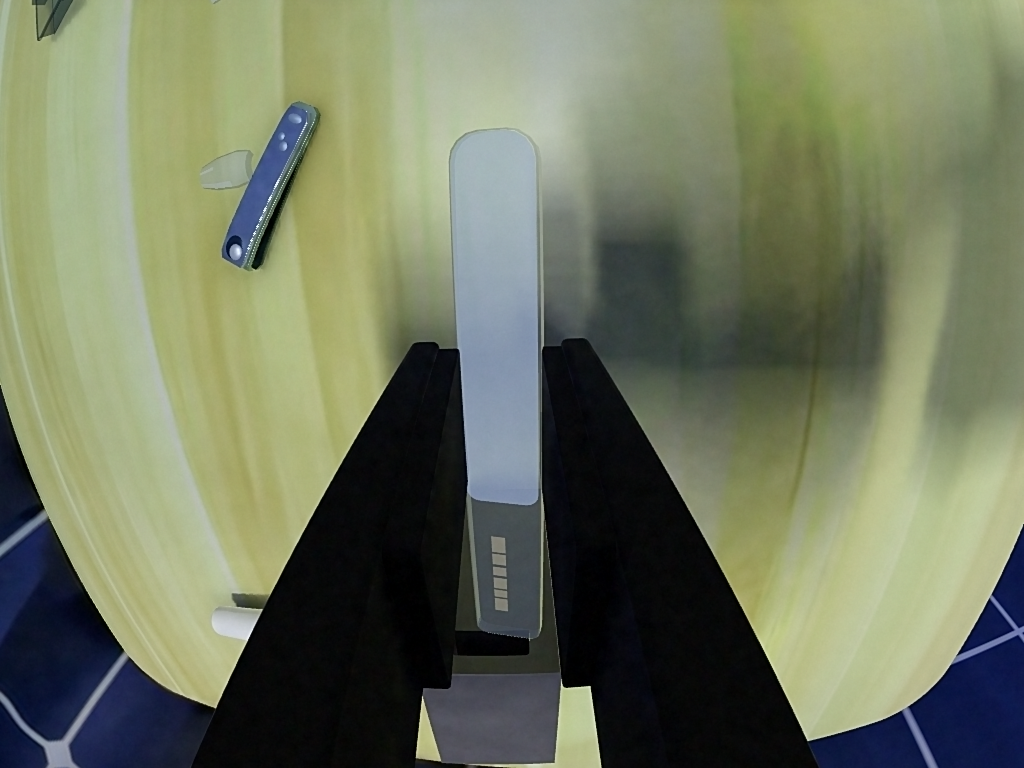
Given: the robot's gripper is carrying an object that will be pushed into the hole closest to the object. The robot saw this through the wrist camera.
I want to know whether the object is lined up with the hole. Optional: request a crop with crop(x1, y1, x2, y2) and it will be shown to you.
crop(340, 368, 740, 768)
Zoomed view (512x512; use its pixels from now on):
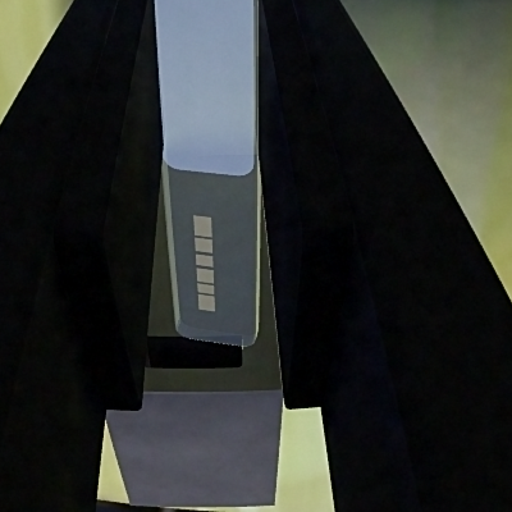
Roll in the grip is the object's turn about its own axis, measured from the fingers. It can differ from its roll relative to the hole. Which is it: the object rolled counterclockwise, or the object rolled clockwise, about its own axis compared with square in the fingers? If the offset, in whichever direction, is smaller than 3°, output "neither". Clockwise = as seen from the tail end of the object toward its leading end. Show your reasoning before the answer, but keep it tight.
Across its leading end, its midline runs from (178, 331) to (256, 342)
Square in the fingers, that would run from (177, 338) to (256, 336)
So it's rolled about 14° clockwise
Answer: Clockwise
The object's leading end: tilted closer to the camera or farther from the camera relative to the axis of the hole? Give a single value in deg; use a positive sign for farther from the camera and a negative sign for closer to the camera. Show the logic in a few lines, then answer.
If it were straight, the object would be seen about 42° from end-on
It's seen about 43° from end-on
Its tail end leans 43 - 42 = 1° farther from the camera, so its leading end points closer to the camera
Answer: -1
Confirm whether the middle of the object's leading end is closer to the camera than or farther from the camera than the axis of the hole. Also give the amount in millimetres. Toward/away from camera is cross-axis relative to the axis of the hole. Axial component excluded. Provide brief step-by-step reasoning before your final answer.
Leading end at (217, 337), hole at (193, 351)
Gap along the axis ≈ 12.0 mm
Pushed straight in, it lands at (219, 382)
Its miss has a component of 32.0 px closer to the camera
Scale that way ≈ 4.28 px/mm
Offset = 32.0 / 4.28 = 7.5 mm
Answer: Closer, 7.5 mm
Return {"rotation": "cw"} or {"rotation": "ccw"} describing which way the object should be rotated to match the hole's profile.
{"rotation": "ccw"}
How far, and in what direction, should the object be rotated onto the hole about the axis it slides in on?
13 degrees counterclockwise
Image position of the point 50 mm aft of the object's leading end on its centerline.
(206, 38)
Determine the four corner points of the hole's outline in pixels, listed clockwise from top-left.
(145, 335), (241, 335), (243, 367), (141, 367)
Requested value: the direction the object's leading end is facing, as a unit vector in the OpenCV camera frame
[0.02, 0.95, 0.32]
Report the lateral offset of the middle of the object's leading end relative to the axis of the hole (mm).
8.5 mm
